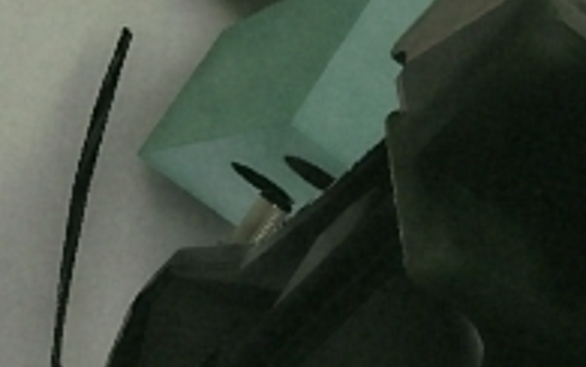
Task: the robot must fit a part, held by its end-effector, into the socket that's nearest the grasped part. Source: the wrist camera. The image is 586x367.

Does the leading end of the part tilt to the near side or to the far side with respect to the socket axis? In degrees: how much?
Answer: near side, 12.9°
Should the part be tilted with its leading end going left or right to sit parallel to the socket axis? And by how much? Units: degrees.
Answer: left, 0.6°
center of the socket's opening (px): [320, 180]
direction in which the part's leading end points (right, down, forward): [0.55, -0.83, 0.12]
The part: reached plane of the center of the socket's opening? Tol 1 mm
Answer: no
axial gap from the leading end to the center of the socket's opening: 5.8 mm
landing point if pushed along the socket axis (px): [299, 165]
